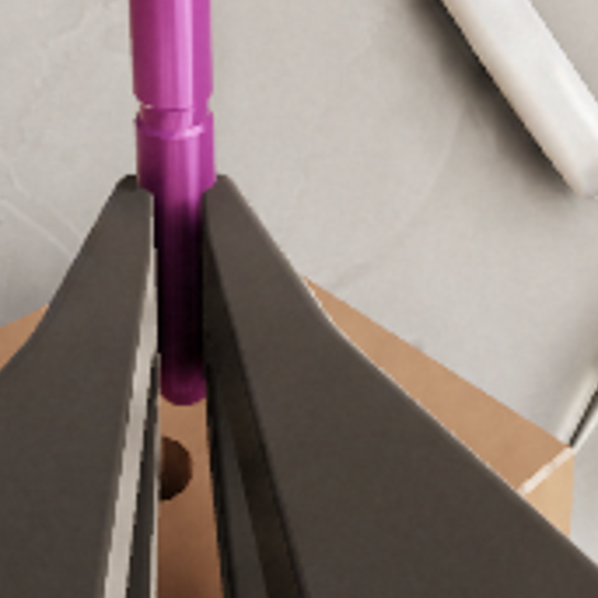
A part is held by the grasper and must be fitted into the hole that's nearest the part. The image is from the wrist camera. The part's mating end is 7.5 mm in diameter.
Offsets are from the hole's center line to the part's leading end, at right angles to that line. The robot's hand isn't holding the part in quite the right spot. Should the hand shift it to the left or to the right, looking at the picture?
It should shift it to the left.
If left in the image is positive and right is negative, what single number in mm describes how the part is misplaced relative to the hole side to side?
-4.3 mm
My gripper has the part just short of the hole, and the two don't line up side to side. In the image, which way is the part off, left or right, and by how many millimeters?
Right, 4.3 mm
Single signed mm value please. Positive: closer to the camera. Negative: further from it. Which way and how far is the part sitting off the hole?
2.8
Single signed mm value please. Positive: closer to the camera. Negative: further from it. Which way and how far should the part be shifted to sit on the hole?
-2.8
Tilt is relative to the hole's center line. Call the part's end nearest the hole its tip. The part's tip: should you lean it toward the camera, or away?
toward
